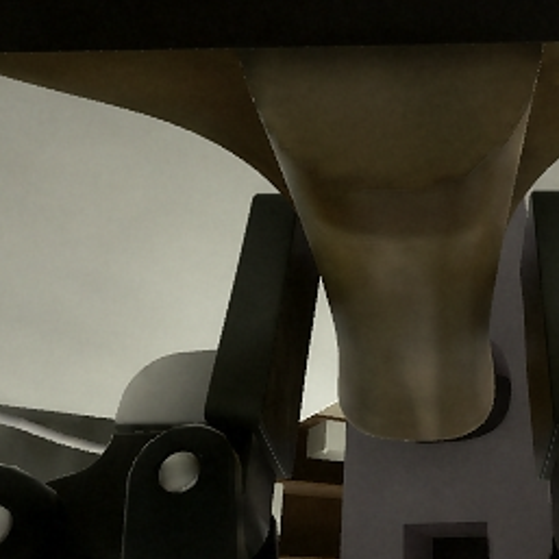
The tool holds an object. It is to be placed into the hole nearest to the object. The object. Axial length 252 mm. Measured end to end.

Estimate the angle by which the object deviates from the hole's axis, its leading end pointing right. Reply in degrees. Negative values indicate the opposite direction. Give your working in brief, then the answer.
Leading end at (416, 382)
50 mm back along its center line: (409, 270)
If it were straight, that would be at (340, 288)
The difference has a component of 66.6 px right
At about 6.21 px/mm, that's 66.6 / 6.21 = 10.7 mm
Its tail end leans asin(10.7 / 50) = 12° that way, so its leading end points left
Answer: -12
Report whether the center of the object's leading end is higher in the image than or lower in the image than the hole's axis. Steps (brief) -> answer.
Leading end at (416, 382), hole at (442, 386)
Gap along the axis ≈ 29.9 mm
Pushed straight in, it lands at (443, 417)
Its miss has a component of 30.8 px down in the image
Scale that way ≈ 3.83 px/mm
Offset = 30.8 / 3.83 = 8.0 mm
Answer: Lower
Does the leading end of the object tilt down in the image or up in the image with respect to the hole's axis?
Down
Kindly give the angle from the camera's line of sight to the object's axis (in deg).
20
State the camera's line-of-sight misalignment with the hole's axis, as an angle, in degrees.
20
